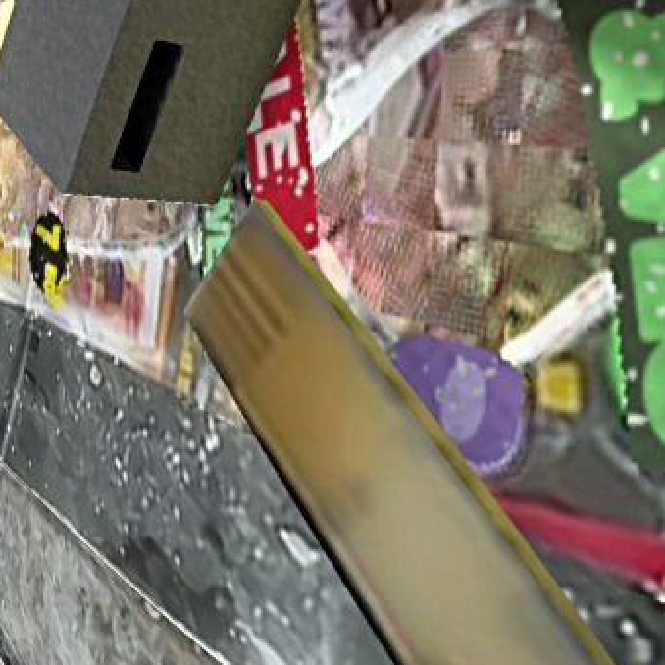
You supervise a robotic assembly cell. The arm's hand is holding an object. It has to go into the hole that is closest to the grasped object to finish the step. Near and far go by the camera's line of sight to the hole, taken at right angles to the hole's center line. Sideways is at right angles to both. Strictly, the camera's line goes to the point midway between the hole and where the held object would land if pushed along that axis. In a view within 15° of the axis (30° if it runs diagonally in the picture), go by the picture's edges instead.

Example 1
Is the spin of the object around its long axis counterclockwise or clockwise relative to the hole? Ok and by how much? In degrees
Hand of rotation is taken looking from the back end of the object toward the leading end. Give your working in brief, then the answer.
Across its leading end, its midline runs from (187, 308) to (259, 199)
Matched to the hole, that would run from (192, 308) to (254, 198)
So it's rolled about 5° clockwise
Final answer: 5° clockwise
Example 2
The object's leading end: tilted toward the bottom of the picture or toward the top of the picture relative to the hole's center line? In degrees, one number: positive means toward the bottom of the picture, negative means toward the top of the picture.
-9
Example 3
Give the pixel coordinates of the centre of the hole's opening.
(146, 108)
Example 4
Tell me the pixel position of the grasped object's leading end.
(221, 256)
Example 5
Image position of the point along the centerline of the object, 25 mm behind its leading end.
(305, 381)
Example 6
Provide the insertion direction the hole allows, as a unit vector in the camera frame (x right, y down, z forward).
[-0.56, -0.52, 0.65]
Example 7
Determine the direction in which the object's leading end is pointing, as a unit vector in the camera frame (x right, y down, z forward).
[-0.45, -0.64, 0.63]
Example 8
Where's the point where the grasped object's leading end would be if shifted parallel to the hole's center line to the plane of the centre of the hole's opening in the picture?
(120, 156)
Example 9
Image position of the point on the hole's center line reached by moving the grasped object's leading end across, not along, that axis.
(255, 198)
